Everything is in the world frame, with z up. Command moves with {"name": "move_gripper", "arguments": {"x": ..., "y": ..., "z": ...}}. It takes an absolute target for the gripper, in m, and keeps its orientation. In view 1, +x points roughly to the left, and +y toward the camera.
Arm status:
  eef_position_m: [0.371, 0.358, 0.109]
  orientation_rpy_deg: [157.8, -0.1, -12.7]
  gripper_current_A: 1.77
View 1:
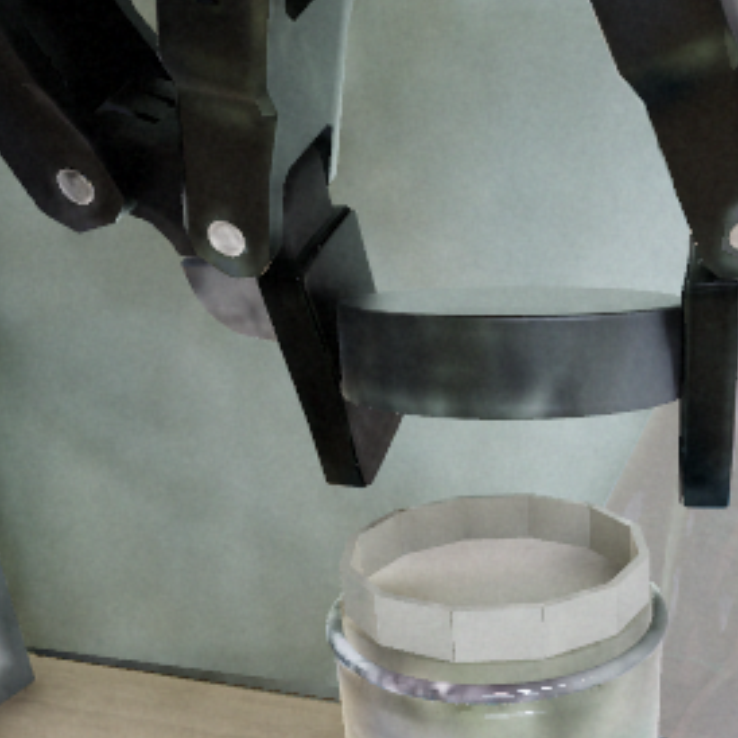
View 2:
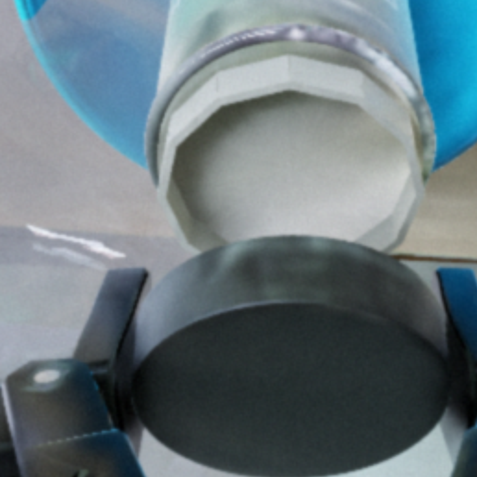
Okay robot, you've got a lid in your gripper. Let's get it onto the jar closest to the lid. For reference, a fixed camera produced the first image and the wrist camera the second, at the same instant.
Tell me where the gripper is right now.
[0.371, 0.358, 0.109]
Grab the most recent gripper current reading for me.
1.77 A
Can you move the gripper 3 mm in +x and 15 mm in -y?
{"name": "move_gripper", "arguments": {"x": 0.374, "y": 0.343, "z": 0.109}}
